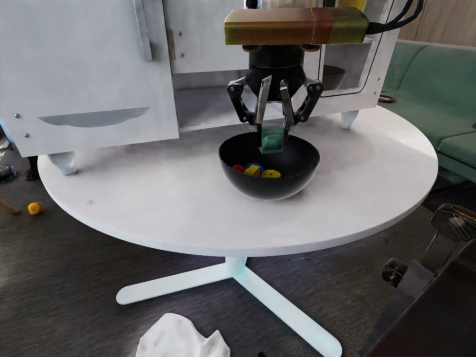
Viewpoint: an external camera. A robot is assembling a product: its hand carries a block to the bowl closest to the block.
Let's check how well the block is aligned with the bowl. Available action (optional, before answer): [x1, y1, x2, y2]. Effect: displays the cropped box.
[160, 80, 340, 260]
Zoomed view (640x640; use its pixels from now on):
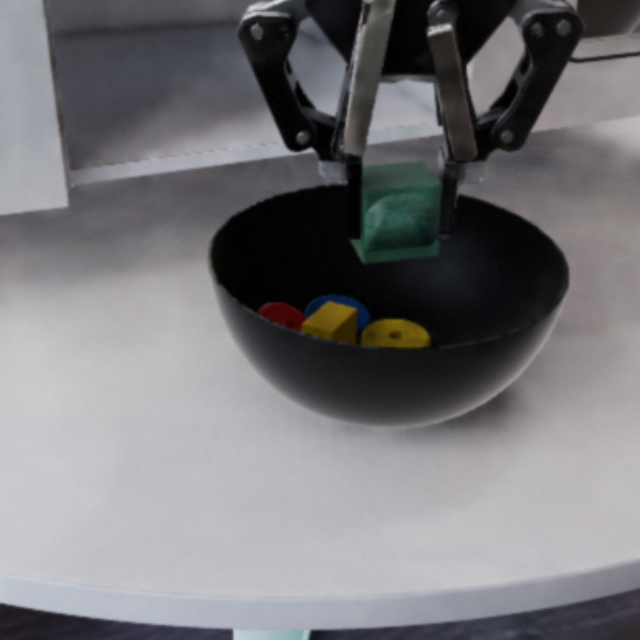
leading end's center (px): (392, 246)
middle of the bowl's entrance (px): (385, 252)
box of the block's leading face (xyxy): [346, 229, 440, 264]
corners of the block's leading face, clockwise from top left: (346, 236), (420, 229), (440, 256), (362, 264)
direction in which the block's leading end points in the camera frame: [0.03, 0.84, 0.54]
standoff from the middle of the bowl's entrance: 3.8 mm
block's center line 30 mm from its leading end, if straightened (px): (397, 187)
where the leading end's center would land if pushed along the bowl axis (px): (391, 253)

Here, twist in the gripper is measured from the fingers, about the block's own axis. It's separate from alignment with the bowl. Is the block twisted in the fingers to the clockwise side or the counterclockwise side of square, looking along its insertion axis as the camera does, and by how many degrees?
the counterclockwise side, 14 degrees

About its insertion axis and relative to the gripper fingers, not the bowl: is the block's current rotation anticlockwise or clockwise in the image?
anticlockwise

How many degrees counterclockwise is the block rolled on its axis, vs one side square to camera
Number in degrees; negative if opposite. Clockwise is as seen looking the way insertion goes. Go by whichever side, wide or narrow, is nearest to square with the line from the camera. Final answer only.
+17

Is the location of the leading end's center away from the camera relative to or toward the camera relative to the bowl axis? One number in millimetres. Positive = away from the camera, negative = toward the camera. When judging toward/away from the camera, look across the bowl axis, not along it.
-0.6
